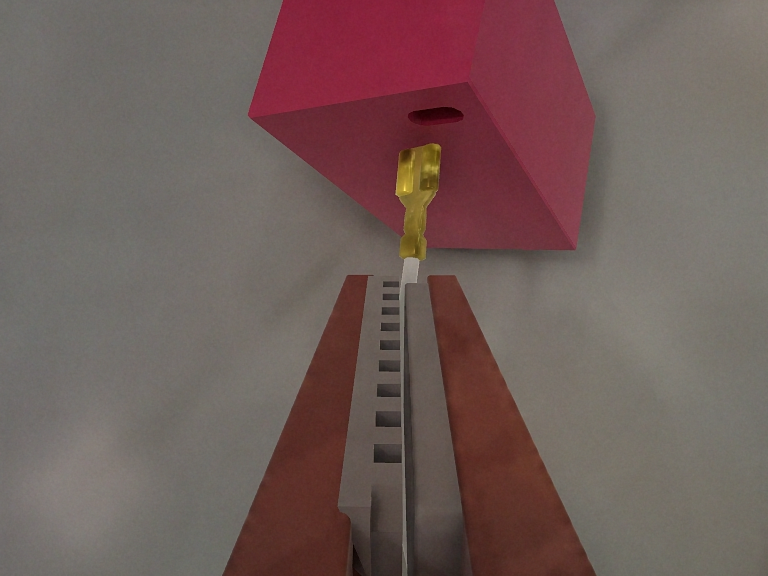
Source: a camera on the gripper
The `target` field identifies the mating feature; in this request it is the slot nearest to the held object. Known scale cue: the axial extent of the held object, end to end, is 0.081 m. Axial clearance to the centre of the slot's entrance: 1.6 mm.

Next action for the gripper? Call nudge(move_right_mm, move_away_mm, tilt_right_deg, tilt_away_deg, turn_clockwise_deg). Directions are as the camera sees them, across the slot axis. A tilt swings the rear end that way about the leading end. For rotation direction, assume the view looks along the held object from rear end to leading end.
nudge(1.3, -6.7, -10, 1, 0)
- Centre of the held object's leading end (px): (419, 146)
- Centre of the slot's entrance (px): (435, 116)
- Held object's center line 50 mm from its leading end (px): (408, 485)
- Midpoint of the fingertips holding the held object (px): (400, 341)
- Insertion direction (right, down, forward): [0.22, -0.95, 0.23]
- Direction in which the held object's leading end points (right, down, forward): [0.05, -0.97, 0.24]
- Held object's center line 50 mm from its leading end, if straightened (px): (345, 475)
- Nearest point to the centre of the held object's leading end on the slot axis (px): (433, 126)
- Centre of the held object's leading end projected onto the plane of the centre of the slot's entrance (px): (421, 137)
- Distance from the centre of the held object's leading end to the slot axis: 6.8 mm
